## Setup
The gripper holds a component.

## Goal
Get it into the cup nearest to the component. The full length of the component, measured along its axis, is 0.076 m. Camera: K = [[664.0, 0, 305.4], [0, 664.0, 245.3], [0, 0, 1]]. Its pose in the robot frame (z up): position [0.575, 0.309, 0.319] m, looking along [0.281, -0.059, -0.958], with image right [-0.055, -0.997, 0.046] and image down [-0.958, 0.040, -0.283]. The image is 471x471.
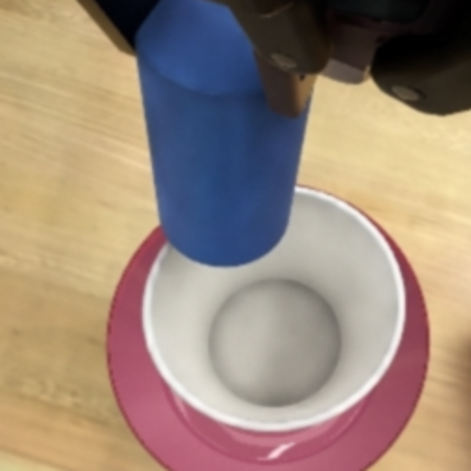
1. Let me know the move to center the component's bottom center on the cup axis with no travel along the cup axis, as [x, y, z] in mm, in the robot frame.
[-27.7, -14.3, 0.0]
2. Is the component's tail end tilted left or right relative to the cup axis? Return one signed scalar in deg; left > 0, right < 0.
-7
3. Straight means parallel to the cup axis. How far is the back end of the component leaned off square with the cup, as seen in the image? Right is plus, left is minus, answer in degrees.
7°
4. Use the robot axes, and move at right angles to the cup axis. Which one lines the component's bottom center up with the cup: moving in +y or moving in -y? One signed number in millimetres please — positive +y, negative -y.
-14.3
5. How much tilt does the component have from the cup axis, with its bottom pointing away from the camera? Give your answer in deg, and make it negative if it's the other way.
-11
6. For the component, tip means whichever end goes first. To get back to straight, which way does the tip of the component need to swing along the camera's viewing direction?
Away from the camera
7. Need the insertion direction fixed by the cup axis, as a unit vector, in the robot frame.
[0.00, 0.00, -1.00]
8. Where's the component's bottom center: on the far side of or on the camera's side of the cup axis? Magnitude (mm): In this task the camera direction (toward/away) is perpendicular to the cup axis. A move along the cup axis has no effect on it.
far side, 28.9 mm
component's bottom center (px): (225, 211)
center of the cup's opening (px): (275, 301)
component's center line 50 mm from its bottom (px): (230, 105)
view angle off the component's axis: 31 degrees
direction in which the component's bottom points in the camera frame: [-0.13, 0.47, 0.87]
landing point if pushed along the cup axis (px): (226, 217)
